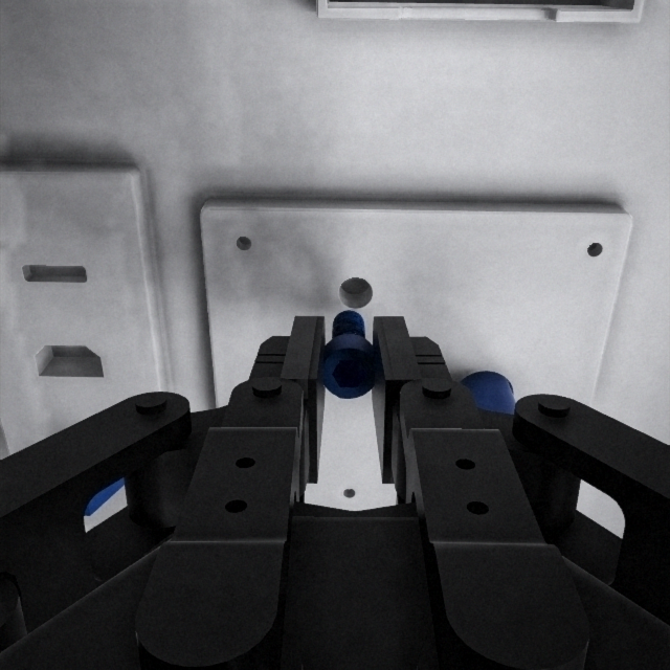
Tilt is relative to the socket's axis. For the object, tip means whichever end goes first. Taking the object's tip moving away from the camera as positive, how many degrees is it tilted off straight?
5°
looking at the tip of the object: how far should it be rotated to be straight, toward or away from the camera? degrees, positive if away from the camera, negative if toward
-5°
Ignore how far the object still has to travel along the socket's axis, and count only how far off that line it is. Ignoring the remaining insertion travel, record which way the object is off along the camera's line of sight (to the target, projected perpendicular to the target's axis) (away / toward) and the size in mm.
Away, 5 mm
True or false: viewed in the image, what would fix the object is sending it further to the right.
True
